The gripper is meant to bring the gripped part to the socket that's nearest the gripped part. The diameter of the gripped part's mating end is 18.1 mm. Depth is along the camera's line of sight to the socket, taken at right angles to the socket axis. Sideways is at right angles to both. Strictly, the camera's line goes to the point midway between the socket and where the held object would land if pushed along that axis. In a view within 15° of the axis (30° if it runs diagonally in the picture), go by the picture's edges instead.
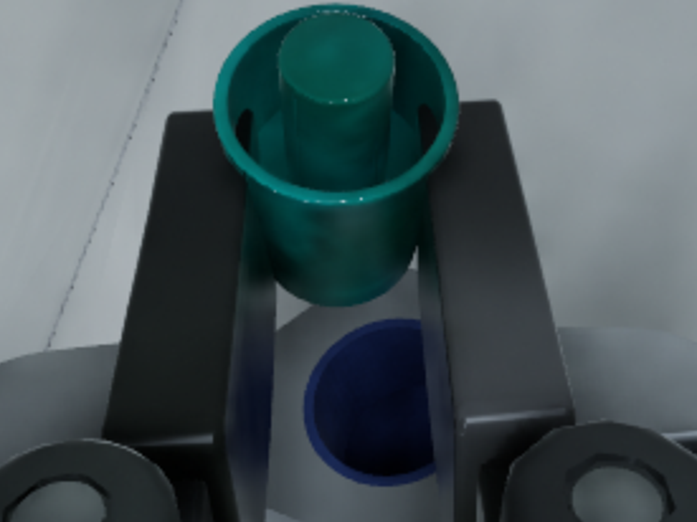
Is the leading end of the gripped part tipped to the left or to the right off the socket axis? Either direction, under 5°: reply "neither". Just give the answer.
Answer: left

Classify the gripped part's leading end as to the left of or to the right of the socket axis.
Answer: right

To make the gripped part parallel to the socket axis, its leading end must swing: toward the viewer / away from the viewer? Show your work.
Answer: Leading end at (337, 236)
20 mm back along its center line: (336, 117)
If it were straight, that would be at (280, 103)
The difference has a component of 29.9 px toward the viewer
At about 9.34 px/mm, that's 29.9 / 9.34 = 3.2 mm
Its back end leans asin(3.2 / 20) = 9° that way, so its leading end points away from the viewer
Answer: toward

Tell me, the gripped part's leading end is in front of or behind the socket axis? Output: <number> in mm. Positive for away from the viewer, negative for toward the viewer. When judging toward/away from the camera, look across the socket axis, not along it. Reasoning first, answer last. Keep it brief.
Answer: Leading end at (337, 236), socket at (391, 398)
Gap along the axis ≈ 29.1 mm
Pushed straight in, it lands at (394, 369)
Its miss has a component of 25.4 px away from the viewer
Scale that way ≈ 7.64 px/mm
Offset = 25.4 / 7.64 = 3.3 mm
Answer: 3.3
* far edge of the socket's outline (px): (363, 334)
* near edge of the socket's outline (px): (422, 468)
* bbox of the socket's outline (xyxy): [313, 327, 472, 476]
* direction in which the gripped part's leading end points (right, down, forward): [-0.04, 0.47, 0.88]
